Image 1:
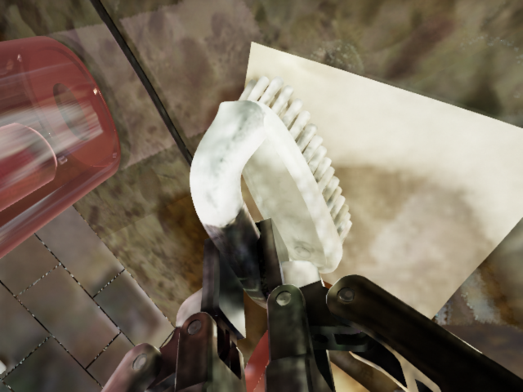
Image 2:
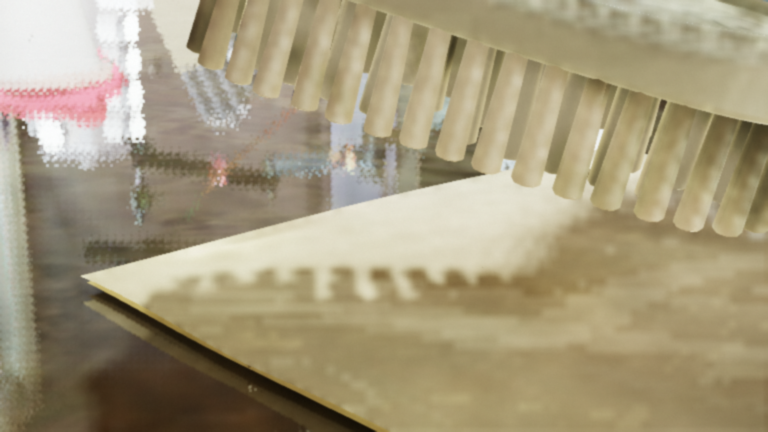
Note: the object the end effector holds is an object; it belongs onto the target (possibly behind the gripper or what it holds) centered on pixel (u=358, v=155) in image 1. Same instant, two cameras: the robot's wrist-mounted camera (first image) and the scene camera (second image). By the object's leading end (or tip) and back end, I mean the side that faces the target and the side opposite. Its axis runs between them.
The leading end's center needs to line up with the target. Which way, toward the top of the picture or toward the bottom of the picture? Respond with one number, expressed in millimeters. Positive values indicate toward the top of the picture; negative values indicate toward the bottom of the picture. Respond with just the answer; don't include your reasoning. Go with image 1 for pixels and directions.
-0.2
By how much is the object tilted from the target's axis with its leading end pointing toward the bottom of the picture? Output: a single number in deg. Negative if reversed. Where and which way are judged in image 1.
-17
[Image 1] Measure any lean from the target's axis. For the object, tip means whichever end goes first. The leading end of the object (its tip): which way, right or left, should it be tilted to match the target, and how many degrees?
Left, 5°
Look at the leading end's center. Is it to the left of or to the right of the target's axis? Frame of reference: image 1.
left
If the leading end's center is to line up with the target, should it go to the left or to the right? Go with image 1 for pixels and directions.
right
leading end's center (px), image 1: [303, 166]
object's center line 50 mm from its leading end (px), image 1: [253, 240]
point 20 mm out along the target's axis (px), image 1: [349, 172]
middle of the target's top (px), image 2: [528, 231]
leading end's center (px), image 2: [470, 121]
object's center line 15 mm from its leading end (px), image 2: [492, 39]
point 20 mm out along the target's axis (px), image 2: [533, 130]
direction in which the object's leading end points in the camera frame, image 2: [-0.19, 0.85, 0.50]
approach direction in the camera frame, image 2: [-0.01, 0.96, 0.28]
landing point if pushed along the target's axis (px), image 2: [466, 260]
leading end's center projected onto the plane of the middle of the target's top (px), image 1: [319, 146]
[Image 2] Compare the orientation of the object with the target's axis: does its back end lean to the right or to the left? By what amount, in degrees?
right, 12°
